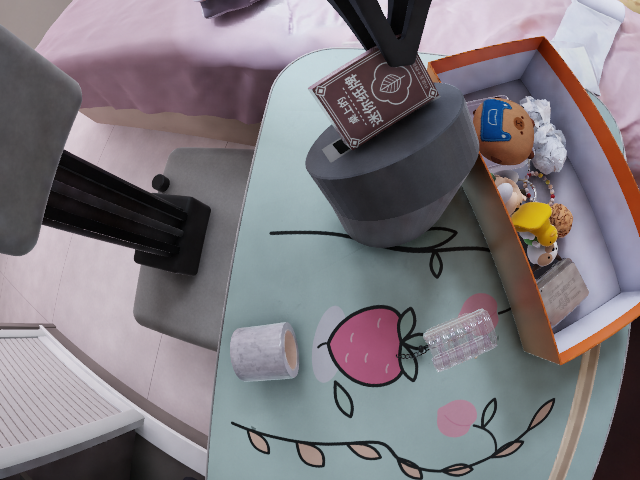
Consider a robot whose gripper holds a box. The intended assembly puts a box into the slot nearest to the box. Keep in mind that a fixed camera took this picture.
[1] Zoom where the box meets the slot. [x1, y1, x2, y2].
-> [280, 0, 540, 260]
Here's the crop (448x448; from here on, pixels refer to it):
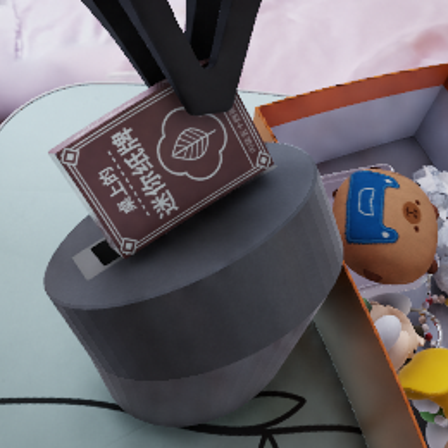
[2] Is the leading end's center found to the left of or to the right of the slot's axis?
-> Right
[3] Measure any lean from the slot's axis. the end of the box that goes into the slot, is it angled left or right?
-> right
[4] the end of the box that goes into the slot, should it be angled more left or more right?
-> left
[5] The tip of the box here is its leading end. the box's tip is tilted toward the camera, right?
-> yes
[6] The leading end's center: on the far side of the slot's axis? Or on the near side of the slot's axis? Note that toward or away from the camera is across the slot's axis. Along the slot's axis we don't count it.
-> Near side
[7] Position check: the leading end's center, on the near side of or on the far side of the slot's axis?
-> Near side
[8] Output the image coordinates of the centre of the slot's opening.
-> (172, 211)
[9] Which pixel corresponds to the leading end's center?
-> (192, 205)
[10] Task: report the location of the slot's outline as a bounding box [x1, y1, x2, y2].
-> [89, 164, 258, 266]
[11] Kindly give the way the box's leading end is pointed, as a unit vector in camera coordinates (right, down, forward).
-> [0.55, 0.69, 0.48]
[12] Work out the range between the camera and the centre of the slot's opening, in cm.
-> 20.7 cm
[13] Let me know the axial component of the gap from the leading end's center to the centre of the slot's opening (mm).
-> 2.8 mm
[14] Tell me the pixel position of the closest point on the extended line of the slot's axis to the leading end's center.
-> (168, 204)
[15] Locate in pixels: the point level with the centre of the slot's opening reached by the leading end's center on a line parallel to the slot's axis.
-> (195, 212)
